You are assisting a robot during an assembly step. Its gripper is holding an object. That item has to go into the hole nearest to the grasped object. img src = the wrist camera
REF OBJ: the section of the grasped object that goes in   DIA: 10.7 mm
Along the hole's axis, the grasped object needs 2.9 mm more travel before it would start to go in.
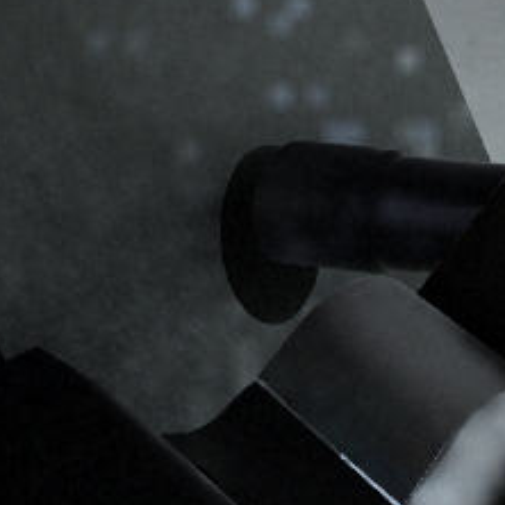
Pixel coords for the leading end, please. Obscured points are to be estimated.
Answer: [286, 200]
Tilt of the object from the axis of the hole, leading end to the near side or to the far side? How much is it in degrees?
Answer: 1° to the far side
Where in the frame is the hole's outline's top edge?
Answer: [265, 144]
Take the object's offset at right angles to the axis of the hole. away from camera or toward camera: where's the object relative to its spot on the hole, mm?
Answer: toward camera, 1.6 mm
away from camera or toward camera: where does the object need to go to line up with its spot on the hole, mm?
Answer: away from camera, 1.6 mm
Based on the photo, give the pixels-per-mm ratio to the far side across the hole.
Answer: 6.5
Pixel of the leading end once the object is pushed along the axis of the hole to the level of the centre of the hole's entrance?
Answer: [260, 204]
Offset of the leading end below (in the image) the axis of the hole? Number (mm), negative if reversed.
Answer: -2.6
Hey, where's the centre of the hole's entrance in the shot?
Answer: [273, 232]
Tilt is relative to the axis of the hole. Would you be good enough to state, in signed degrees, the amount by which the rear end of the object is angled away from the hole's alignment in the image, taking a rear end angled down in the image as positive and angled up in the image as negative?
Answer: +13°
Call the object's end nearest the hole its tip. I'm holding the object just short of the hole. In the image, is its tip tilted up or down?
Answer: Up
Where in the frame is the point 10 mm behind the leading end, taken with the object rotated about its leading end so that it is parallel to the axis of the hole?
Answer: [378, 182]
